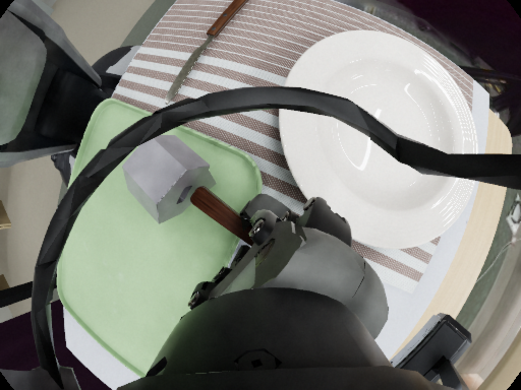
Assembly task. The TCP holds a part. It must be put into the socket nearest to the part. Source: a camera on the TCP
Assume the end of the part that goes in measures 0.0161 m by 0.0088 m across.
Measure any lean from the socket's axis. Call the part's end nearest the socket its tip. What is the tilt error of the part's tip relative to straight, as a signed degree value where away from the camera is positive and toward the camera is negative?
-12°
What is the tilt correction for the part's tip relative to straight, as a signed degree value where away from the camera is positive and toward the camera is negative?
+12°
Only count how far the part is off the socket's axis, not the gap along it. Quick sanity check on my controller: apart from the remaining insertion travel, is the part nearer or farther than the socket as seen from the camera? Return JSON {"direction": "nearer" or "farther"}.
{"direction": "farther"}
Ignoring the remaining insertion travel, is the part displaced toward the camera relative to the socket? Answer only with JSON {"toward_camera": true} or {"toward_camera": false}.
{"toward_camera": false}
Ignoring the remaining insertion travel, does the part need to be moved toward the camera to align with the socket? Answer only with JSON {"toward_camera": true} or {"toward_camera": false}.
{"toward_camera": true}
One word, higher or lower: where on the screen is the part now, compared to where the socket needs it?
higher
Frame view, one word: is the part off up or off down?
up
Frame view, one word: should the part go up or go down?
down
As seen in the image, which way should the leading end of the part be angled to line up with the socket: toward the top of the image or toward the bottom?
top
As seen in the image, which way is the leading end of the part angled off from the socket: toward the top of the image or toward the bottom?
bottom
